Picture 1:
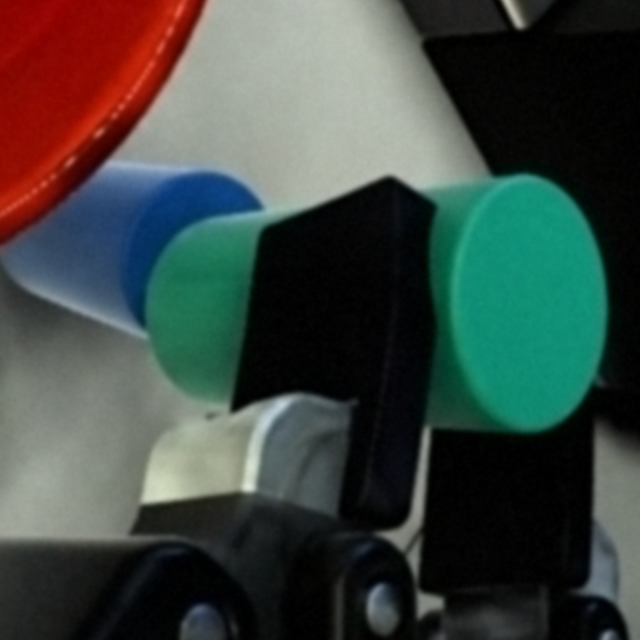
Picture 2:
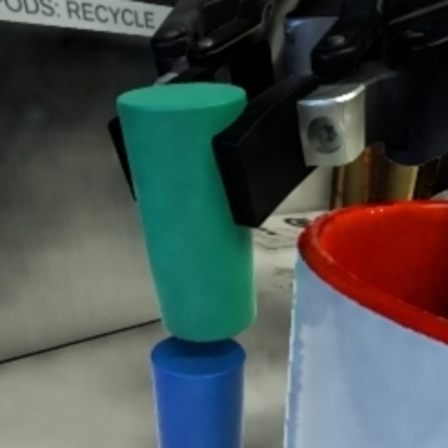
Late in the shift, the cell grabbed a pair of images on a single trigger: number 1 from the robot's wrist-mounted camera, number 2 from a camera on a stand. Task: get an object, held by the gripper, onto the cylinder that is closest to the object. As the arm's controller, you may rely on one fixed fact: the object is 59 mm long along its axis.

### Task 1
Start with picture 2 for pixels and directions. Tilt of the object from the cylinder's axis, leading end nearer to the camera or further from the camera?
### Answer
Further

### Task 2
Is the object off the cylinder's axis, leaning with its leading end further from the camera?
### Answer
Yes

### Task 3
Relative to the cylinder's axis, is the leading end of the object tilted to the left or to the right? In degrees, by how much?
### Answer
6° right

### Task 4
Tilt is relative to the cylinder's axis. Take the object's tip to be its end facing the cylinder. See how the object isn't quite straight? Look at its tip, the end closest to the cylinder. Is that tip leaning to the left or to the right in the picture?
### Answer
Right

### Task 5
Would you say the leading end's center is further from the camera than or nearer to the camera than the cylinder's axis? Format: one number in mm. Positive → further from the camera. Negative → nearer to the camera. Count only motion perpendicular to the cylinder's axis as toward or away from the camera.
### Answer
+6

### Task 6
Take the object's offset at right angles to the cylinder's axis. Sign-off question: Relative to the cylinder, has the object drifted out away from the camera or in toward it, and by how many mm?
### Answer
Out away from the camera, 6 mm
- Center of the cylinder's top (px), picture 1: [204, 262]
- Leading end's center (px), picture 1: [224, 312]
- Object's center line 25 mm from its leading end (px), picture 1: [334, 311]
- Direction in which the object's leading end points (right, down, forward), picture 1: [-0.71, 0.13, 0.69]
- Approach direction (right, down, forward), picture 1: [-0.66, -0.03, 0.75]
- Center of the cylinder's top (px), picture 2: [198, 351]
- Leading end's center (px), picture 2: [209, 315]
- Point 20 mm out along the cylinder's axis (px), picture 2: [197, 290]
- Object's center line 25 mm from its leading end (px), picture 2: [199, 237]
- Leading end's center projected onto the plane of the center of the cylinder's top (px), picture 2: [209, 343]
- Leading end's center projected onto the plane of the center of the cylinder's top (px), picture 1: [193, 303]

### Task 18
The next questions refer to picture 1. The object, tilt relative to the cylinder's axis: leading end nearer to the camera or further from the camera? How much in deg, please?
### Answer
1° nearer

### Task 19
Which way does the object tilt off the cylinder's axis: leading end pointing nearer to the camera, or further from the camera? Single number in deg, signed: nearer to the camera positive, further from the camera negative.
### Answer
+1

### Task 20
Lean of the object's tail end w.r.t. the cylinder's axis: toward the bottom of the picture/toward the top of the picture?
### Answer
Up

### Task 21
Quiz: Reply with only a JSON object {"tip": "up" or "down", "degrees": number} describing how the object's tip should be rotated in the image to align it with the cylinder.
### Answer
{"tip": "up", "degrees": 10}
